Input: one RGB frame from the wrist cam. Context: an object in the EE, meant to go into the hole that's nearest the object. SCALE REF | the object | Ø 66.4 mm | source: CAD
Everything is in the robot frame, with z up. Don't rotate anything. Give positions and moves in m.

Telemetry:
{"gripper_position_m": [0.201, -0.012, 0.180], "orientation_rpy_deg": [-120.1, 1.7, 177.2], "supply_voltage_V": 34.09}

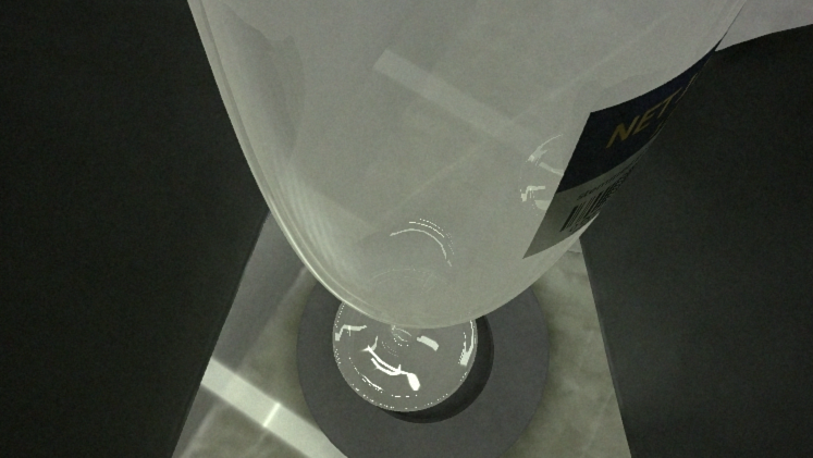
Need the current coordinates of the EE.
[0.201, -0.012, 0.180]

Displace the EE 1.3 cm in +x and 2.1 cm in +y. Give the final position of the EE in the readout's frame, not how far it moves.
[0.214, 0.009, 0.180]
